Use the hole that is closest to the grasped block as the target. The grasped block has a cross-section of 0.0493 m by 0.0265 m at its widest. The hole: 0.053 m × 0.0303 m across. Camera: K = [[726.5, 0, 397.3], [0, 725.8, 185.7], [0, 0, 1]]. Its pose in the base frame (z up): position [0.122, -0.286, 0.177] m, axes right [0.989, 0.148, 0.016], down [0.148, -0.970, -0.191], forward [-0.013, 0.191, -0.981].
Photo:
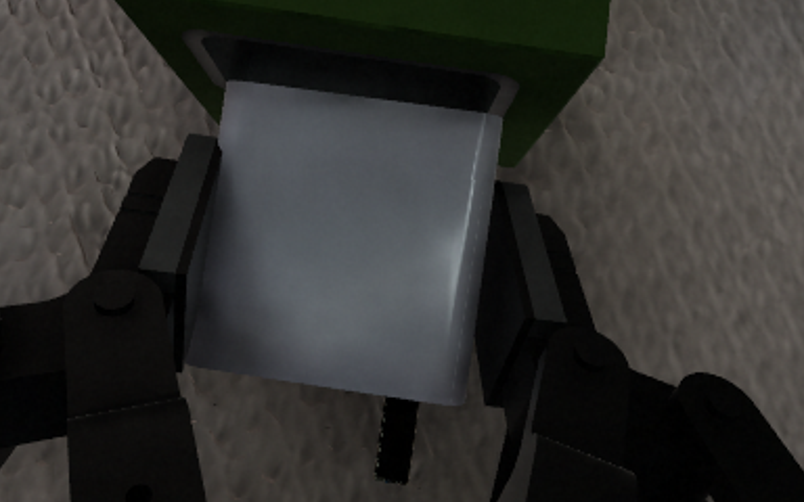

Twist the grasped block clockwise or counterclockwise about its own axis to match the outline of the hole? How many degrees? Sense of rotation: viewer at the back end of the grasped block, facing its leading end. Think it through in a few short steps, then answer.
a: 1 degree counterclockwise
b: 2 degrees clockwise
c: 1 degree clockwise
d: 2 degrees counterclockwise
Across its leading end, its midline runs from [240, 92] to [498, 126]
Matched to the hole, that would run from [239, 91] to [497, 126]
So it's rolled about 2° counterclockwise
Answer: b

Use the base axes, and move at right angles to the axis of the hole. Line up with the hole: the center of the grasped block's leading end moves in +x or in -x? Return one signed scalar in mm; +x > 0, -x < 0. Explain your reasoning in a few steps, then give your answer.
Move right ≈ -3.6 mm, along [1.00, 0.00, -0.09]
Move away from the camera ≈ 0.0 mm, along [-0.09, 0.00, -1.00]
x: -3.6 × 1.0 + 0.0 × -0.09 = -3.6 mm
Answer: -3.6

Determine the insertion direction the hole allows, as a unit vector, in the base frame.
[0.00, 1.00, 0.00]

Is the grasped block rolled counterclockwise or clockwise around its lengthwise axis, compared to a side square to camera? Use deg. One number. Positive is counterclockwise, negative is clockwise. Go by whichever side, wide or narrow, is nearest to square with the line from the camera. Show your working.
Across its leading end, its midline runs from [240, 92] to [498, 126]
Square to the camera, that would run from [237, 89] to [496, 127]
So it's rolled about 6° counterclockwise
Answer: 6

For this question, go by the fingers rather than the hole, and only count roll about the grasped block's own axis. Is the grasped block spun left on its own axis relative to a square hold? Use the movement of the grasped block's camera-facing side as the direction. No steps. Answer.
Yes

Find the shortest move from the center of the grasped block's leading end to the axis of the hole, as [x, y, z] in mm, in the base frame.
[-3.5, 0.0, 0.3]

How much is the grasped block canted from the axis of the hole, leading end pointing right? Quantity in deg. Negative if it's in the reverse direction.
-1

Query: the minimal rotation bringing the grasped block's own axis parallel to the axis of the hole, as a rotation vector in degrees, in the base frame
[-8, 0, -1]

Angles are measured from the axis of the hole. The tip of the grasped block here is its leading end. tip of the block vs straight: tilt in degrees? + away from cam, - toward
-8°

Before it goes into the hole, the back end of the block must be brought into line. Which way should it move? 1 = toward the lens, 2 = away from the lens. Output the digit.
1
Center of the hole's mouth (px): [353, 85]
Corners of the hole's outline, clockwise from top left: [194, 32], [504, 78], [481, 127], [231, 90]
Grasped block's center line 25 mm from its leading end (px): [349, 240]
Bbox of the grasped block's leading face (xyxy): [220, 78, 505, 134]
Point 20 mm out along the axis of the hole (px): [335, 187]
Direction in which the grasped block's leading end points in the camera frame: [0.14, -0.99, 0.05]
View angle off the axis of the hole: 72 degrees
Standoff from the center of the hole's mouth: 4.2 mm
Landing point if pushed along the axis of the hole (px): [371, 88]
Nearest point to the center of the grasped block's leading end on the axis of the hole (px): [349, 105]
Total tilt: 8 degrees
